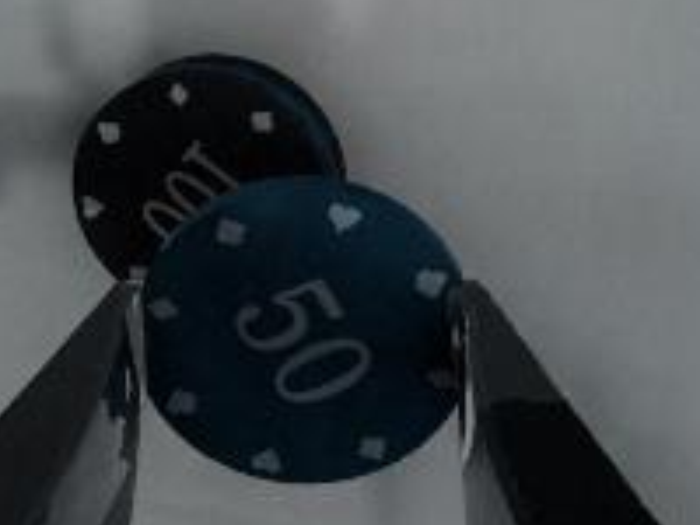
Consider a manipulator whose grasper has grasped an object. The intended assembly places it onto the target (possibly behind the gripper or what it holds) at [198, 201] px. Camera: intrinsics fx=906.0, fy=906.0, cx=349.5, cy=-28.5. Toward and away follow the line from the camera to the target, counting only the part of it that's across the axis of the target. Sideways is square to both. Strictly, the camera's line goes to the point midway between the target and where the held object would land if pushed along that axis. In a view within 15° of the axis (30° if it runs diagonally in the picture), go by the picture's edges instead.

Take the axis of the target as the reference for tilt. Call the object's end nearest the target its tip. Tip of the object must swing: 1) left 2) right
2
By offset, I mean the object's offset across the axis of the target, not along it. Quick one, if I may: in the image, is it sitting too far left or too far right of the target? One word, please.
right
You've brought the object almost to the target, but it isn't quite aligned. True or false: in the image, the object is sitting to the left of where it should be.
False
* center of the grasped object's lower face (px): (305, 327)
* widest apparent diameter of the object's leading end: 333 px
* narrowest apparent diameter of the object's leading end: 287 px
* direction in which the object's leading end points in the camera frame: [0.01, -0.25, 0.97]
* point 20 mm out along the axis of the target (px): (147, 277)
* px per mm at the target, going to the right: 7.0
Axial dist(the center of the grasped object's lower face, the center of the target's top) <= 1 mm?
no
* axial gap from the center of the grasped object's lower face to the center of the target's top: 23.9 mm
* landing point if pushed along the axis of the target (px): (338, 224)
